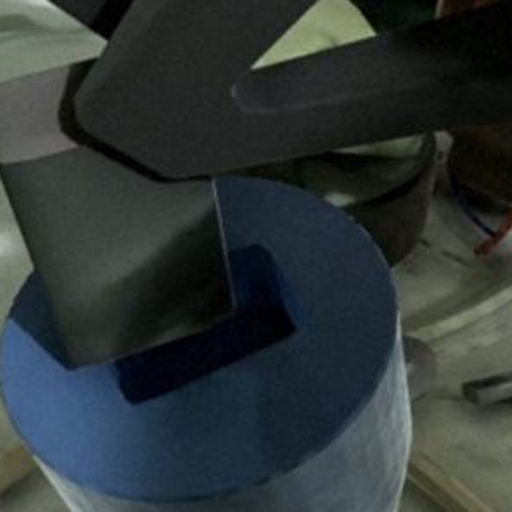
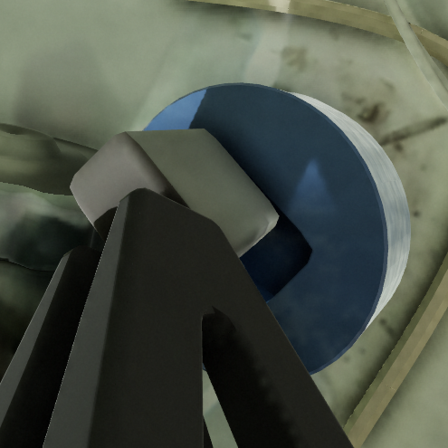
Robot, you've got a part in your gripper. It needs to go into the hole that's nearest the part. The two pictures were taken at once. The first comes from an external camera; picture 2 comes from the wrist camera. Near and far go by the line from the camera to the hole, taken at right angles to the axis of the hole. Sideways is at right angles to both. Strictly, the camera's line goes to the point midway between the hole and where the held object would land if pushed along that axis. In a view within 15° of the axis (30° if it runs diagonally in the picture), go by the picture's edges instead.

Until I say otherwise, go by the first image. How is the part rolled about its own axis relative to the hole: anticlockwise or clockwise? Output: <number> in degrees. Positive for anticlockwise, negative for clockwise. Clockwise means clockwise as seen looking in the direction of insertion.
-3

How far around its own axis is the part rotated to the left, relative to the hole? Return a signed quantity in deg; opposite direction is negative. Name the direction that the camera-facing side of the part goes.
+3

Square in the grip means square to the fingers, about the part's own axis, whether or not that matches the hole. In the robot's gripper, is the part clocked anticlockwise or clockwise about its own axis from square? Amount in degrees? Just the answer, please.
10 degrees anticlockwise

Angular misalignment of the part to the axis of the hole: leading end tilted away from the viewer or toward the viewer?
toward

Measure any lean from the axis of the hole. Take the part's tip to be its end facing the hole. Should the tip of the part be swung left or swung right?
It should be swung right.

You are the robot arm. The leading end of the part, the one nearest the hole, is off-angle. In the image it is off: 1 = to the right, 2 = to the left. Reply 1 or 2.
2
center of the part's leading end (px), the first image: (145, 315)
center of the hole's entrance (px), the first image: (197, 320)
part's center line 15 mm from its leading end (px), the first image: (124, 235)
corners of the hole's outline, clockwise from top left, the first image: (82, 316), (261, 237), (315, 323), (127, 412)
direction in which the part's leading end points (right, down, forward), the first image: [-0.04, 0.63, 0.78]
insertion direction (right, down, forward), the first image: [0.04, 0.57, 0.82]
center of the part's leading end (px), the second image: (219, 191)
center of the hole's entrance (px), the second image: (233, 225)
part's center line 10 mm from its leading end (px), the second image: (201, 197)
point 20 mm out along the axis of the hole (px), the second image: (187, 236)
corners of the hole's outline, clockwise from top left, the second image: (217, 140), (319, 252), (251, 318), (160, 203)
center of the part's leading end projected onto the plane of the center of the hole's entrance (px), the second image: (223, 191)
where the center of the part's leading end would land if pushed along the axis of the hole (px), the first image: (149, 323)

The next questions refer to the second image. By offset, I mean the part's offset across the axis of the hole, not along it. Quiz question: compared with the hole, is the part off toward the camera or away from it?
Away from it

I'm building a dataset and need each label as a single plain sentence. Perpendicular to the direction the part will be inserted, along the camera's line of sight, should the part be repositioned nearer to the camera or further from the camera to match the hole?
It should be repositioned nearer to the camera.
